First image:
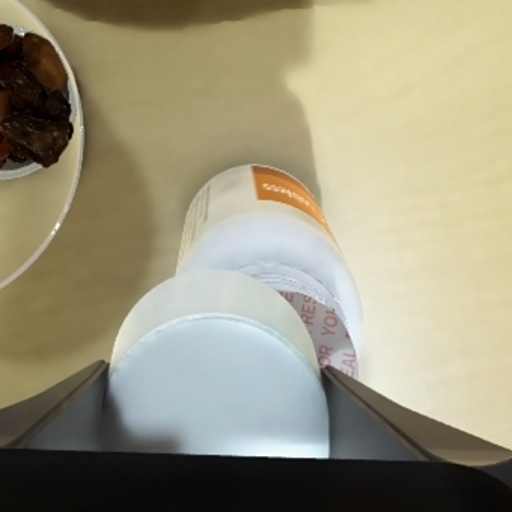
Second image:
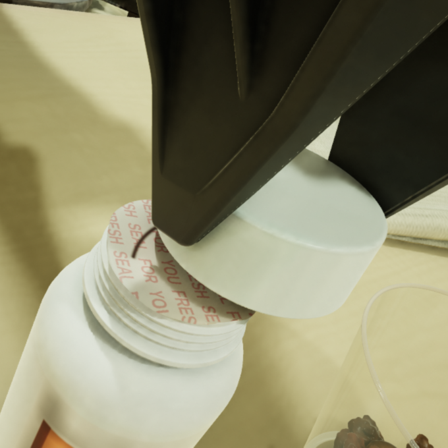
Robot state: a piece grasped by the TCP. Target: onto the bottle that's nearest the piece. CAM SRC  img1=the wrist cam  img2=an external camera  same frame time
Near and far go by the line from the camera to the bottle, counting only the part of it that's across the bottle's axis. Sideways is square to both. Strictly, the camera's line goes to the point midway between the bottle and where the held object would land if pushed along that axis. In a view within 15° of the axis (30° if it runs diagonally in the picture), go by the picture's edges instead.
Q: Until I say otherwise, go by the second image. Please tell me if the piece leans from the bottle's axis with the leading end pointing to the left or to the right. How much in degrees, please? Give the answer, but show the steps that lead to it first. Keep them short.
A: Leading end at [252, 243]
10 mm back along its center line: [271, 206]
If it were straight, that would be at [275, 209]
The difference has a component of 4.2 px to the left
At about 4.9 px/mm, that's 4.2 / 4.9 = 0.9 mm
Its back end leans asin(0.9 / 10) = 5° that way, so its leading end points to the right
Final answer: Right, 5°
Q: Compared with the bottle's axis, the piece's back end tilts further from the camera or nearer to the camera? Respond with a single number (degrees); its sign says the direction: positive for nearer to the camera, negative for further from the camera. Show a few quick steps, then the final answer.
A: Leading end at [252, 243]
10 mm back along its center line: [271, 206]
If it were straight, that would be at [275, 209]
The difference has a component of 0.9 px further from the camera
At about 2.34 px/mm, that's 0.9 / 2.34 = 0.4 mm
Its back end leans asin(0.4 / 10) = 2° that way, so its leading end points nearer to the camera
Final answer: -2
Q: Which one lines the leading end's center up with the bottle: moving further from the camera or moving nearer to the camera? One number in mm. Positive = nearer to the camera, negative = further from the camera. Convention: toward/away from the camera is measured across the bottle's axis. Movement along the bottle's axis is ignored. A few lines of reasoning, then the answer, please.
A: The second image: leading end at [252, 243], bottle at [189, 256]
The first image: leading end at [213, 372], bottle at [272, 372]
Let g be the gap along the axis, d the offset away from the second image's camera, and s the offset to the right in the second image
s ≈ 10.0 mm
In the second image it looks 9.2 mm out along the axis: 0.79 g + 0.61 d - 0.03 s = 9.2
In the first image it looks -12.4 mm across the axis (right is positive): -0.85 d - 0.53 s = -12.4
Solving: g = 5.6 mm, d = 8.4 mm
Final answer: 8.4
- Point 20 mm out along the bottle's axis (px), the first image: [280, 432]
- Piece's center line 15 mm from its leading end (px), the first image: [214, 424]
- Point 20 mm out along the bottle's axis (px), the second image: [230, 184]
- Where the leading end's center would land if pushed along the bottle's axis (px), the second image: [241, 261]
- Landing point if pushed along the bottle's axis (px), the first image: [214, 358]
